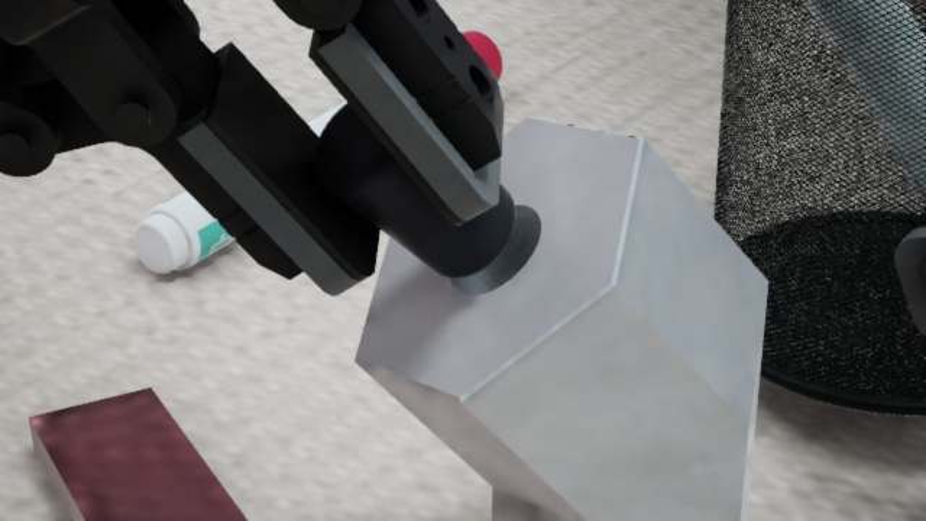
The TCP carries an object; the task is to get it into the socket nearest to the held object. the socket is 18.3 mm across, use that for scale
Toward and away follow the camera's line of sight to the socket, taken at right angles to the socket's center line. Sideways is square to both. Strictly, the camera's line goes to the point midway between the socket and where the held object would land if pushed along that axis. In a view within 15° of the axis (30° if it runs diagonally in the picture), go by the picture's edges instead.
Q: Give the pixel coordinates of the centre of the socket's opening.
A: (494, 249)

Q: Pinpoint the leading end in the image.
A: (475, 233)

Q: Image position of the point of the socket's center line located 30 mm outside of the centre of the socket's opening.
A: (382, 135)

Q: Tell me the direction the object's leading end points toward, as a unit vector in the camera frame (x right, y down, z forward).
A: [0.59, 0.46, 0.67]

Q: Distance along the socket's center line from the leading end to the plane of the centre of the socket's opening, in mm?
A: 4.9 mm

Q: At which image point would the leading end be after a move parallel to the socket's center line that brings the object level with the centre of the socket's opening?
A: (493, 251)

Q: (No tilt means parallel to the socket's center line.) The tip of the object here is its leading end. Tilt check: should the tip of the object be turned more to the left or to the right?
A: left

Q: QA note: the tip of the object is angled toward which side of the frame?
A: Right

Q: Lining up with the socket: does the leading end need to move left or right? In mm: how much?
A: right, 0.4 mm

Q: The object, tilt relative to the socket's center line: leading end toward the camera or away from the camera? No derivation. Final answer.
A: away

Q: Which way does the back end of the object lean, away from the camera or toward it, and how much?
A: Toward the camera, 8 degrees.
